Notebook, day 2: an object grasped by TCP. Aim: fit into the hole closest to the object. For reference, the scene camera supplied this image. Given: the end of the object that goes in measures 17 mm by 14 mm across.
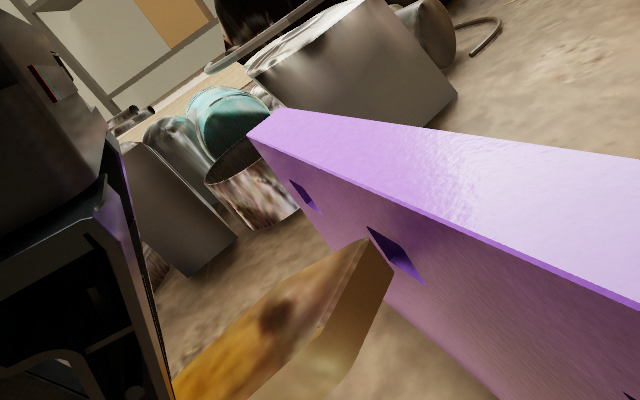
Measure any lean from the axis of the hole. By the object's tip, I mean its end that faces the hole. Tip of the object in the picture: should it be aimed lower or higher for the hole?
lower
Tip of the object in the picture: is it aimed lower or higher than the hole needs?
higher
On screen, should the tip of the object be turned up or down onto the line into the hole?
down
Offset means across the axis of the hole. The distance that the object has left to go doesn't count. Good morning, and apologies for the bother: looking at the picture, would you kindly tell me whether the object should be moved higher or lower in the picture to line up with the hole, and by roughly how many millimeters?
Lower, by 3 mm
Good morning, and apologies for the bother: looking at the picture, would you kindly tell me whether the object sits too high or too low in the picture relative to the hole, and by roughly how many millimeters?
Too high, by 3 mm
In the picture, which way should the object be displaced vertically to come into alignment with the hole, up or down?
Down
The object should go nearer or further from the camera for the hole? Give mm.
Further, 4 mm.
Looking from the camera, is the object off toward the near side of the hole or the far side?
Near side
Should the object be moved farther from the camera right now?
Yes
